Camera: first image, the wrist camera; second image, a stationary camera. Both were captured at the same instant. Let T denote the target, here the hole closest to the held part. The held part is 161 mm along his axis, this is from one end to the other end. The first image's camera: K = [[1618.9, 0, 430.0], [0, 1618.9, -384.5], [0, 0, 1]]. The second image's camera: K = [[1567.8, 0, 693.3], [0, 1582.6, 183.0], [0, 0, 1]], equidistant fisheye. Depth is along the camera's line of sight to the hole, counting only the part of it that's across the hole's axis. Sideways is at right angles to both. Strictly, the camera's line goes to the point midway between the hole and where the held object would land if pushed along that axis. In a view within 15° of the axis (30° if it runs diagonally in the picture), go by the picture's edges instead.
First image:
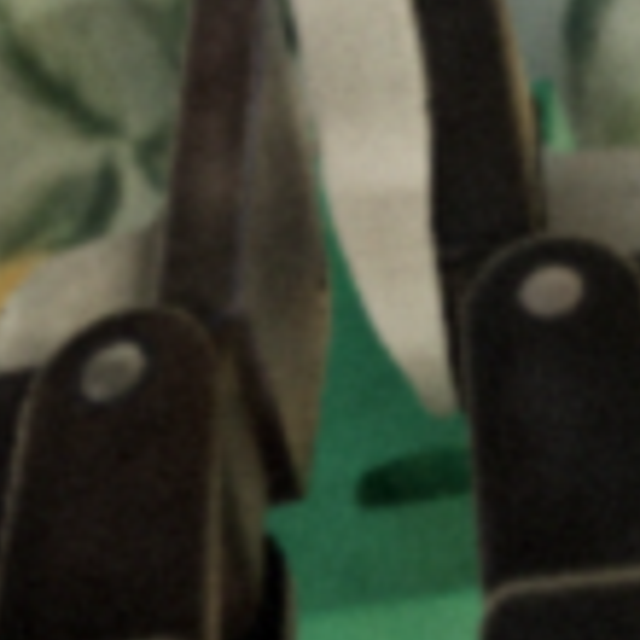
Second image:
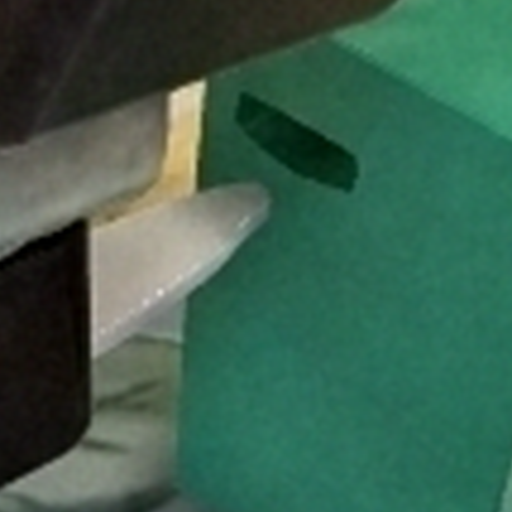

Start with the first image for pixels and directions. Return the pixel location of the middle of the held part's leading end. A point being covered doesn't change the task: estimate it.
[446, 406]
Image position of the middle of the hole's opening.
[429, 474]
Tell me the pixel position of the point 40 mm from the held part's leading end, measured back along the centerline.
[363, 62]
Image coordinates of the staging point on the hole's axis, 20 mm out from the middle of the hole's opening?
[363, 317]
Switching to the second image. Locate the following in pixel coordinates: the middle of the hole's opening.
[294, 145]
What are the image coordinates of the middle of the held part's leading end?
[261, 196]
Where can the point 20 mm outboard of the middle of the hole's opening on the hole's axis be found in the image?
[145, 243]
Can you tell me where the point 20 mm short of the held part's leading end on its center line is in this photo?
[97, 290]
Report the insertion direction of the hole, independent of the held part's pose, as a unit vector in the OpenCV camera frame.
[0.44, -0.42, 0.79]
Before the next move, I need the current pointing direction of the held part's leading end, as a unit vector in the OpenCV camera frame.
[0.54, -0.39, 0.74]
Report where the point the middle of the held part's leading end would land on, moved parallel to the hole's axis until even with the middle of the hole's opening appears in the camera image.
[273, 189]
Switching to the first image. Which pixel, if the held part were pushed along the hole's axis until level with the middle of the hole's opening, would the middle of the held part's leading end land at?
[451, 418]
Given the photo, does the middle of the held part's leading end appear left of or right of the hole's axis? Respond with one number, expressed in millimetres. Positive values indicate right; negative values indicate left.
4.0
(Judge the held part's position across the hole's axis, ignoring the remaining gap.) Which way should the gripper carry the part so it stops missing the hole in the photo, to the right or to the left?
It should carry it to the left.
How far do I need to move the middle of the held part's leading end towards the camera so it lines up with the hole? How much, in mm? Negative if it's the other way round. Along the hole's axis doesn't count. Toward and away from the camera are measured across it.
4.9
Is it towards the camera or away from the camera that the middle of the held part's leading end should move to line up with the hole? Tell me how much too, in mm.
Towards, 4.9 mm
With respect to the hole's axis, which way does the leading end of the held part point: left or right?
Left
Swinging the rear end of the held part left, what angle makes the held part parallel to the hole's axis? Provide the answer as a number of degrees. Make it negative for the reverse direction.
7
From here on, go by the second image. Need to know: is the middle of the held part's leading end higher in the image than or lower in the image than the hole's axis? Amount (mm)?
Lower, 2.2 mm
